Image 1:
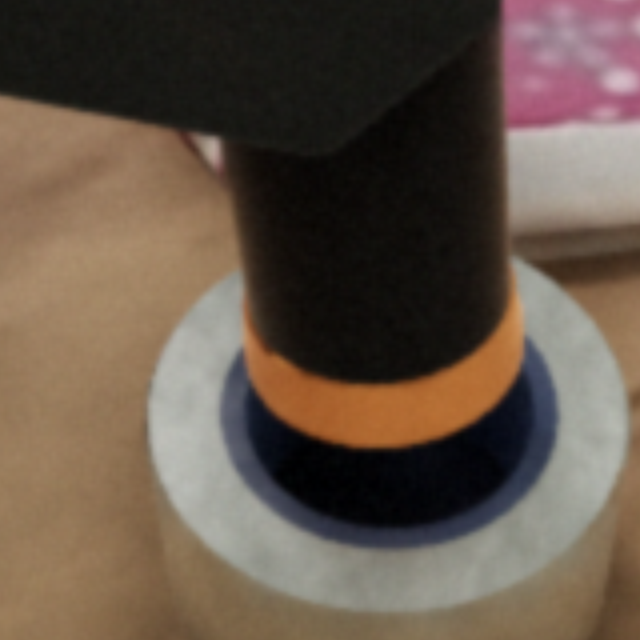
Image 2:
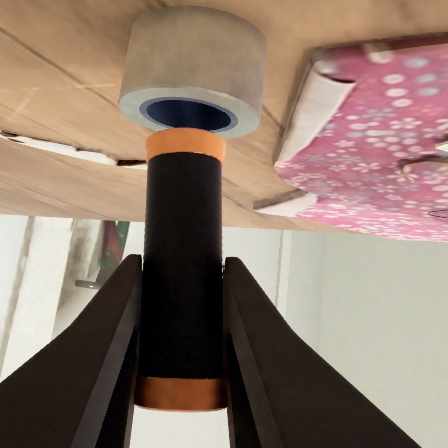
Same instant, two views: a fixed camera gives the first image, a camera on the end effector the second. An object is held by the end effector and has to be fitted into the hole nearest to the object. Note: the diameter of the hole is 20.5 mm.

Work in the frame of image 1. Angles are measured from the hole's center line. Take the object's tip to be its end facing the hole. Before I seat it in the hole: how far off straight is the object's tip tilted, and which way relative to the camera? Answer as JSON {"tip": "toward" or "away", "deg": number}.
{"tip": "toward", "deg": 6.5}

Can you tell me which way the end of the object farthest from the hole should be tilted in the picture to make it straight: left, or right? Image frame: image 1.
Right

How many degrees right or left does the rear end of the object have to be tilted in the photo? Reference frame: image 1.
4.0° right.

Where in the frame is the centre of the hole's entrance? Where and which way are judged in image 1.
(391, 407)

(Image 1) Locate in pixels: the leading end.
(386, 349)

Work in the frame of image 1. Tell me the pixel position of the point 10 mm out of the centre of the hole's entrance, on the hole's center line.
(391, 320)

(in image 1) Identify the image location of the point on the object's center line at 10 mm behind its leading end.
(374, 241)

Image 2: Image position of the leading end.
(185, 141)

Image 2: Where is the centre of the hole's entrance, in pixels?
(188, 116)

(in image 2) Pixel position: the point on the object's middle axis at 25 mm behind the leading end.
(183, 246)

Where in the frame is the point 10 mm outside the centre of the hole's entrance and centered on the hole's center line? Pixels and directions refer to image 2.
(182, 155)

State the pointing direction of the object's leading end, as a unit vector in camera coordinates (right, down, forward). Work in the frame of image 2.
[0.02, -0.94, 0.35]

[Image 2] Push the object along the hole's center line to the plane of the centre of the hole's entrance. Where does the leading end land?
(189, 116)

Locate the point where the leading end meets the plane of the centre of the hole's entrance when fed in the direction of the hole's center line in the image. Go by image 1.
(386, 405)
